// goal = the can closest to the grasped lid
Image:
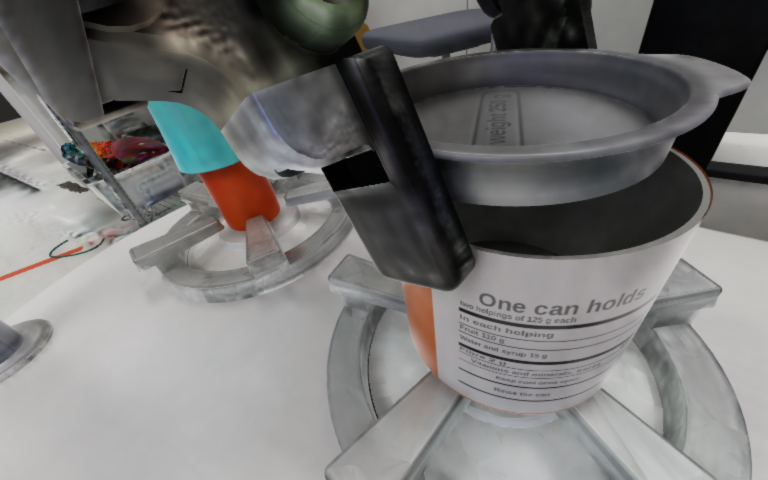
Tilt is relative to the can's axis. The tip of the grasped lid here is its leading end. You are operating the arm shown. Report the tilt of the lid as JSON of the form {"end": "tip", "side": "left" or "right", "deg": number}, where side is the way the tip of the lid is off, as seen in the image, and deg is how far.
{"end": "tip", "side": "left", "deg": 2}
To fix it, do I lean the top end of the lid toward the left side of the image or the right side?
Left side
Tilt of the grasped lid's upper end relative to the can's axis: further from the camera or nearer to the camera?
nearer
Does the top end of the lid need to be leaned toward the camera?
No
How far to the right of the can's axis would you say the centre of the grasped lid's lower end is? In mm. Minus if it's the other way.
-6
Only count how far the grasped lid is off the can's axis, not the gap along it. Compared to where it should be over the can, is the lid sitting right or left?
left
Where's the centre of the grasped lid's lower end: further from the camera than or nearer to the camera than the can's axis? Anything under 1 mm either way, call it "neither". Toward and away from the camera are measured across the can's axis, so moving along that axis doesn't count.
further
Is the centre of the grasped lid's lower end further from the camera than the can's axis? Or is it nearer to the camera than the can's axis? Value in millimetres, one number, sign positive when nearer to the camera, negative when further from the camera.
-1
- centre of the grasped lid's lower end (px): (498, 129)
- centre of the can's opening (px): (523, 167)
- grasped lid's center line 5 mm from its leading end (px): (500, 107)
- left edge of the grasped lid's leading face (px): (374, 129)
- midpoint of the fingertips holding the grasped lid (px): (519, 207)
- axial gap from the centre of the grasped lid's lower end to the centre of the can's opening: 8 mm
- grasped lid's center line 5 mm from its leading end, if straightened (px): (500, 106)
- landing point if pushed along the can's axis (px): (495, 164)
